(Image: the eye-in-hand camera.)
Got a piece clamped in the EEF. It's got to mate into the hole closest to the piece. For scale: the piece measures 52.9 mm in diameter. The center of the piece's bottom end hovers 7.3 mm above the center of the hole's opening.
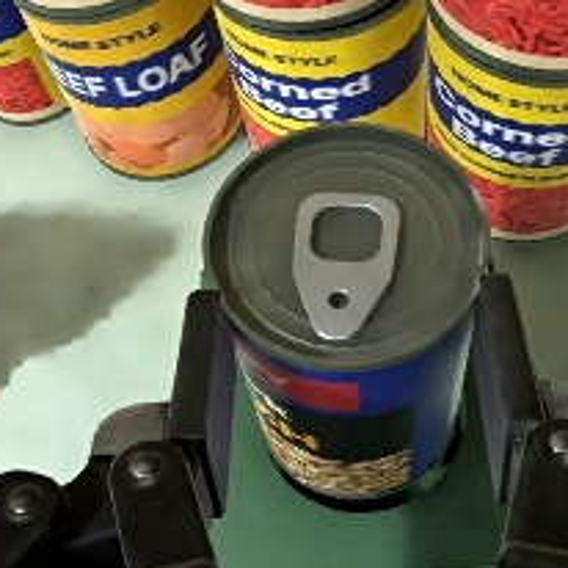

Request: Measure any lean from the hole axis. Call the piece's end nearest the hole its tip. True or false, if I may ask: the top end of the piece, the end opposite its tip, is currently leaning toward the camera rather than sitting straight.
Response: False
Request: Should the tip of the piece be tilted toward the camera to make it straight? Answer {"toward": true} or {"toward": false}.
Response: {"toward": false}
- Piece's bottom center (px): (358, 403)
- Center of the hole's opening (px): (362, 412)
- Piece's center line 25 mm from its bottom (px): (355, 363)
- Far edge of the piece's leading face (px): (337, 316)
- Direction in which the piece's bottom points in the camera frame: [0.07, 0.49, 0.87]
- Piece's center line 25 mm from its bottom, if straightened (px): (350, 370)
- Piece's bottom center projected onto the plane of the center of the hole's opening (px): (360, 411)
